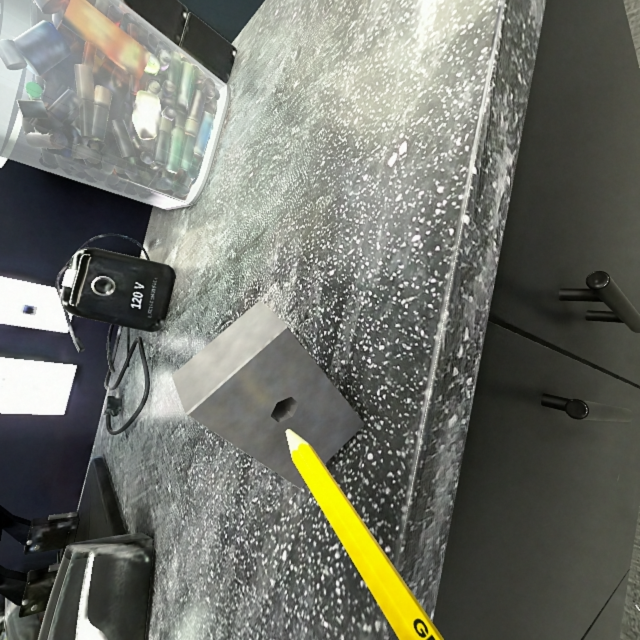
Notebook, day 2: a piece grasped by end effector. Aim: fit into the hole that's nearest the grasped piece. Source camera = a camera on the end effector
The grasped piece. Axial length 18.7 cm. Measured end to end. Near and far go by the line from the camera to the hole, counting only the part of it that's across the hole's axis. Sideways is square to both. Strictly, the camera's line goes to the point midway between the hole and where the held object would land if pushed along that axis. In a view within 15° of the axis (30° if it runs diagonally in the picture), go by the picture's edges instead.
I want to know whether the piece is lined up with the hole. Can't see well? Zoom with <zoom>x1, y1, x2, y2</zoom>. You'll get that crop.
<zoom>210, 350, 370, 510</zoom>
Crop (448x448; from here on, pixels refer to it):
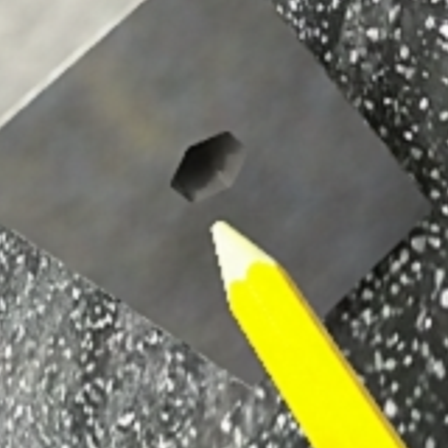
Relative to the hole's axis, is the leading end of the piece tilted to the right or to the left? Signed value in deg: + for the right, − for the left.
1
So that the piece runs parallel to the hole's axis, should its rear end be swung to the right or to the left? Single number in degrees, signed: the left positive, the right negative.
-1
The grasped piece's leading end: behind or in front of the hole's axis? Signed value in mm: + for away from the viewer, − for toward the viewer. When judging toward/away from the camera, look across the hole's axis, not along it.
2.5
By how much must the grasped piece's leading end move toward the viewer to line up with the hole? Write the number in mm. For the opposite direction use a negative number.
2.5
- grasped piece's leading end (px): (217, 225)
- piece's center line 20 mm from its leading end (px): (297, 349)
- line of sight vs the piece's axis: 50°
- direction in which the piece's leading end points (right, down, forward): [-0.50, -0.41, 0.76]
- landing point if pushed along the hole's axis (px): (196, 194)
